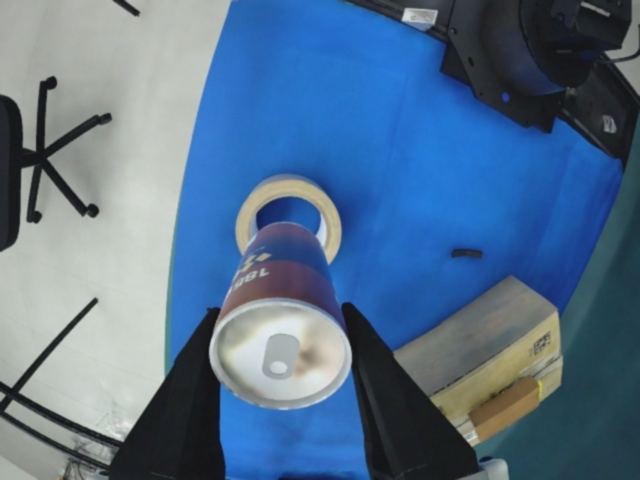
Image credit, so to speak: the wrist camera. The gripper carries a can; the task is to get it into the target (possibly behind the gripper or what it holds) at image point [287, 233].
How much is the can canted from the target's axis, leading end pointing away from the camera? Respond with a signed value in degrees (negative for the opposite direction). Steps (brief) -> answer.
If it were straight, the can would be seen about 22° from end-on
It's seen about 21° from end-on
Its rear end leans 22 - 21 = 1° toward the camera, so its leading end points away from the camera
Answer: 1

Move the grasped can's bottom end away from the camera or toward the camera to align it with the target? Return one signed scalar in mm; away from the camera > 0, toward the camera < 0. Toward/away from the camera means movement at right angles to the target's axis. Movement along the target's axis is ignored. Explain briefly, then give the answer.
Leading end at (285, 258), target at (287, 233)
Gap along the axis ≈ 106.1 mm
Pushed straight in, it lands at (286, 217)
Its miss has a component of 15.8 px toward the camera
Scale that way ≈ 0.97 px/mm
Offset = 15.8 / 0.97 = 16.3 mm
Answer: 16.3
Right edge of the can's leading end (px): (323, 260)
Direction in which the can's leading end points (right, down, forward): [-0.09, -0.30, 0.95]
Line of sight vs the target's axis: 18°
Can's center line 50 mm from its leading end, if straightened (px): (283, 296)
